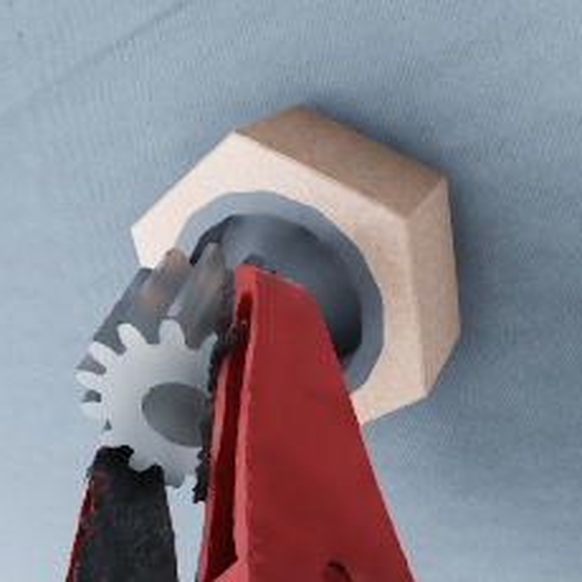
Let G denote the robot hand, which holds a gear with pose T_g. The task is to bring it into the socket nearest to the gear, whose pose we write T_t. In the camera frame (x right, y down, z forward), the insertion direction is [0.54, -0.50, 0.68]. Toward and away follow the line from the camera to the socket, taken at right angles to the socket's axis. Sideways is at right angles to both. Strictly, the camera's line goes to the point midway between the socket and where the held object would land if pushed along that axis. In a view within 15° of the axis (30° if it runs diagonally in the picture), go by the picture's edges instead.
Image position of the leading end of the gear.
(220, 333)
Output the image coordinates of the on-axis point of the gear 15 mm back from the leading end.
(199, 379)
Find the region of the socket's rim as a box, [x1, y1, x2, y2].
[187, 213, 361, 391]
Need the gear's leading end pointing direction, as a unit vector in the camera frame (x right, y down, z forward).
[0.29, -0.63, 0.72]
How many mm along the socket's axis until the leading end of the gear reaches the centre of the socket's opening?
17.8 mm
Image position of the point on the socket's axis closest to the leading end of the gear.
(230, 343)
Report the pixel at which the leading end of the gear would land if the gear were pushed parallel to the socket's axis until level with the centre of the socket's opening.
(261, 297)
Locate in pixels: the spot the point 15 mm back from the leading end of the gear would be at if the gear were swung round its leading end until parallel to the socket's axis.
(180, 368)
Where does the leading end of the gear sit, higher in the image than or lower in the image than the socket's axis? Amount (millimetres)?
2.8 mm higher
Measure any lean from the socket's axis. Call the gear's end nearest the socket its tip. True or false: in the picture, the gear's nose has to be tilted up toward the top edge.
False
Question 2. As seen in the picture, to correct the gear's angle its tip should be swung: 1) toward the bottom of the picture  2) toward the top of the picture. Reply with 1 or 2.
1
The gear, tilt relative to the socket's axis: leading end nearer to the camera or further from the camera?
further
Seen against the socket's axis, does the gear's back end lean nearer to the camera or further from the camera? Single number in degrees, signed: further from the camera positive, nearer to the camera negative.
-6
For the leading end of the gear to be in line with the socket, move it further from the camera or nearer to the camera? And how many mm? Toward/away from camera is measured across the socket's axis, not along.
0.1 mm nearer
